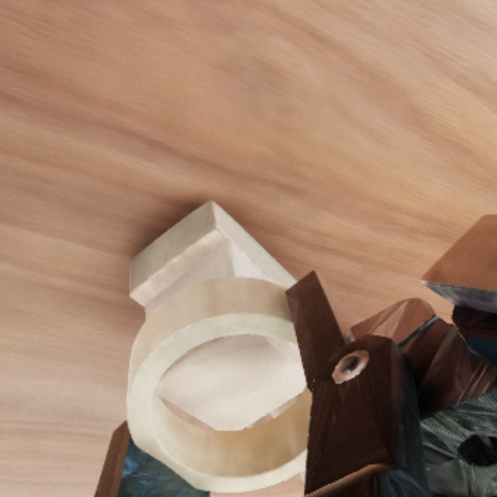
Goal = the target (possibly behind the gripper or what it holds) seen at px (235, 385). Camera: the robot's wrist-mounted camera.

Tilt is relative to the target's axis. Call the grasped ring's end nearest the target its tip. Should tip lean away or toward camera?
toward

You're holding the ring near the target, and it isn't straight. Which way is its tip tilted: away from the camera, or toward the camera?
away

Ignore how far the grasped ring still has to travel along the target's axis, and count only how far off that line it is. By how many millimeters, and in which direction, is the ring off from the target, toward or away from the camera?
15 mm toward the camera

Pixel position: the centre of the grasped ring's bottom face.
x=232, y=366

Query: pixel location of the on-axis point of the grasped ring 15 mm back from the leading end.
x=241, y=411

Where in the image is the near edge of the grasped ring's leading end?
x=216, y=276

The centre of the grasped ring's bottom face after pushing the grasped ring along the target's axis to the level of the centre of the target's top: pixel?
x=228, y=340

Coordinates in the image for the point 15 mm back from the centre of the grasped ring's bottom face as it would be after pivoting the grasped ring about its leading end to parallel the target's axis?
x=243, y=424

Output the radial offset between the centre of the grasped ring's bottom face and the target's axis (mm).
15 mm
